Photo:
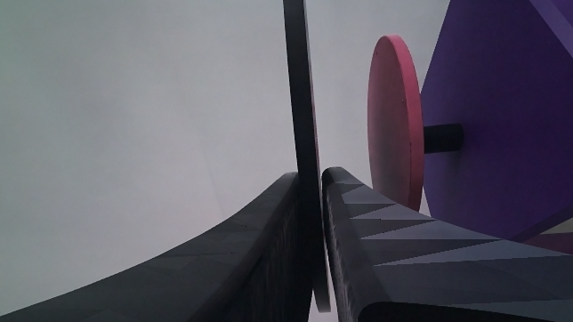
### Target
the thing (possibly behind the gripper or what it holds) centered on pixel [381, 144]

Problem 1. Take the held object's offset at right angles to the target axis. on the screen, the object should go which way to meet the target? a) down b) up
a
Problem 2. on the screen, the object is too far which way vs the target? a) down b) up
b
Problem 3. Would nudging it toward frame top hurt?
Yes
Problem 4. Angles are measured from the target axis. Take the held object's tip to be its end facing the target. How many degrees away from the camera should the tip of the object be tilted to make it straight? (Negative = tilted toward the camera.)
-2°
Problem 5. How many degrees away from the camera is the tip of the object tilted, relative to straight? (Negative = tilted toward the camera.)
2°
